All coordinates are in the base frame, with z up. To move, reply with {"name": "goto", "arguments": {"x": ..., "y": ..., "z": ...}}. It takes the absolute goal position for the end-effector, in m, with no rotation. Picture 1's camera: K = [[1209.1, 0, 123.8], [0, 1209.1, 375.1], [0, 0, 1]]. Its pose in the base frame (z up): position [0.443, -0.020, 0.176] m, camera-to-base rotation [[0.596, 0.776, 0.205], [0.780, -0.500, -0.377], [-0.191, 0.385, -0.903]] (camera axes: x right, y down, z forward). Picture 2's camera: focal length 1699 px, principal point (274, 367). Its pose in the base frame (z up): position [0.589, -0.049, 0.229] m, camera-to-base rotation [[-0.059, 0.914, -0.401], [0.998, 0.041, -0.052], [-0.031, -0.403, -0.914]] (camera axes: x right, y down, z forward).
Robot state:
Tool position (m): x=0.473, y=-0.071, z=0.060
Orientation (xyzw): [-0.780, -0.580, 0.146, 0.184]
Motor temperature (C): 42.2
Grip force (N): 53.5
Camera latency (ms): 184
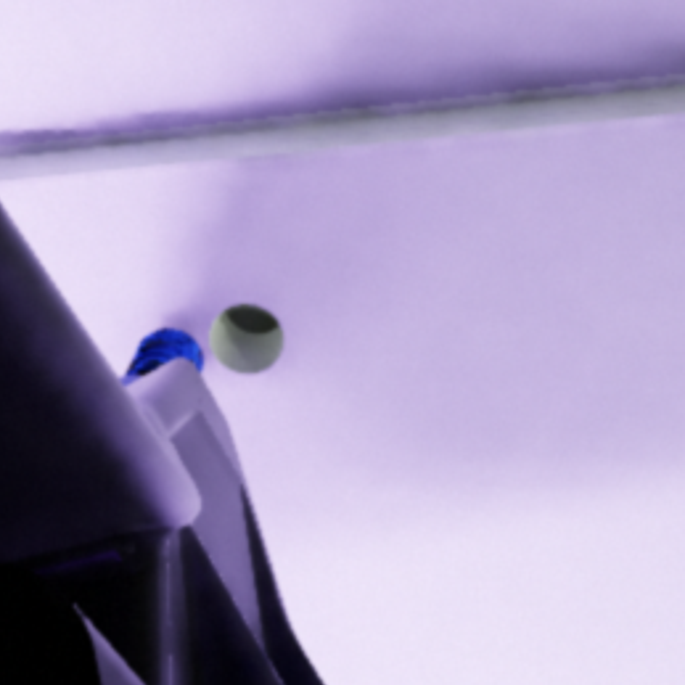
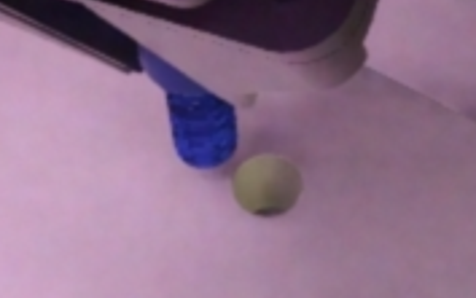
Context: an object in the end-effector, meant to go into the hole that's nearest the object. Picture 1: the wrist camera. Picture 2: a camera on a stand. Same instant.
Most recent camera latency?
184 ms

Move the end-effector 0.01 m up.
{"name": "goto", "arguments": {"x": 0.473, "y": -0.071, "z": 0.070}}
